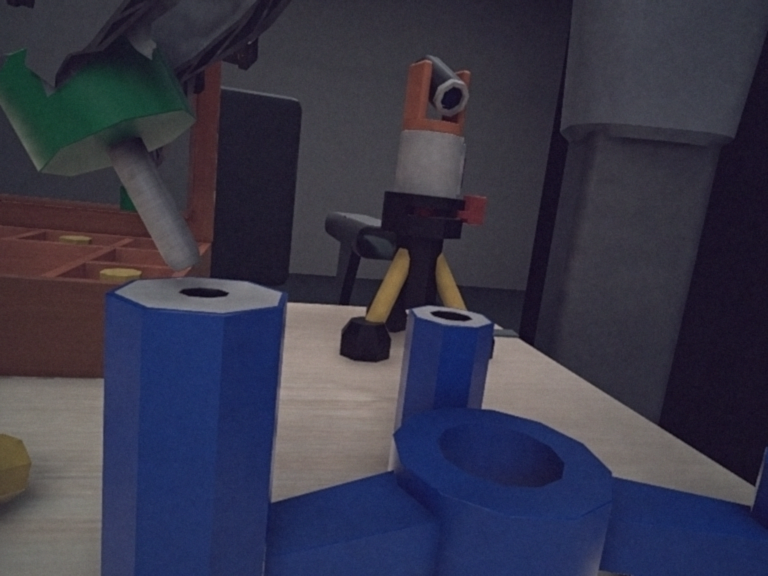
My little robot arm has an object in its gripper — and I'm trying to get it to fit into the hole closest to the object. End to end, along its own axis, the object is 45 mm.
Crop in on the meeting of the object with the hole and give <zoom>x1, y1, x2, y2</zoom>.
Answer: <zoom>70, 120, 270, 320</zoom>
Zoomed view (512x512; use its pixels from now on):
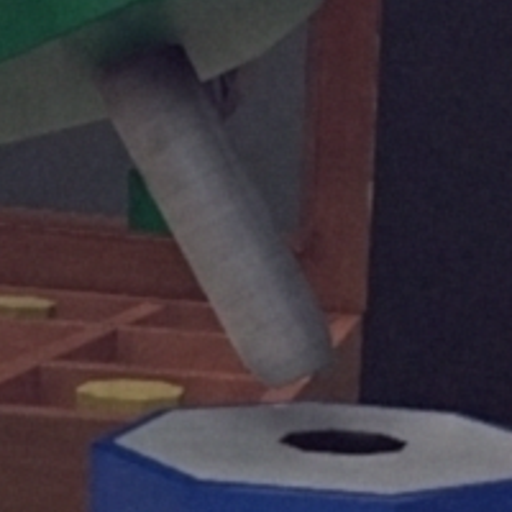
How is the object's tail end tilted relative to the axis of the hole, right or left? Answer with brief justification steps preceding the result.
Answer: Leading end at (305, 377)
30 mm back along its center line: (125, 40)
If it were straight, that would be at (321, 9)
The difference has a component of 201.0 px left
At about 13.72 px/mm, that's 201.0 / 13.72 = 14.7 mm
Its tail end leans asin(14.7 / 30) = 29° that way, so its leading end points right
Answer: left
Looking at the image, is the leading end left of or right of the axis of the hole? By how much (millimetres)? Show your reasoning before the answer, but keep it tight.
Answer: Leading end at (305, 377), hole at (344, 441)
Gap along the axis ≈ 5.8 mm
Pushed straight in, it lands at (302, 444)
Its miss has a component of 42.4 px left
Scale that way ≈ 12.35 px/mm
Offset = 42.4 / 12.35 = 3.4 mm
Answer: 3.4 mm left
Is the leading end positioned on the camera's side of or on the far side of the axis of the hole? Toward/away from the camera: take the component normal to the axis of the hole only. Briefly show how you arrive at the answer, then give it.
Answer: Leading end at (305, 377), hole at (344, 441)
Gap along the axis ≈ 5.8 mm
Pushed straight in, it lands at (302, 444)
Its miss has a component of 4.4 px towards the camera
Scale that way ≈ 2.52 px/mm
Offset = 4.4 / 2.52 = 1.7 mm
Answer: camera's side
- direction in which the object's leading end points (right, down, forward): [0.41, 0.89, 0.19]
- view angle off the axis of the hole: 78°
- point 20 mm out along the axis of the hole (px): (356, 210)
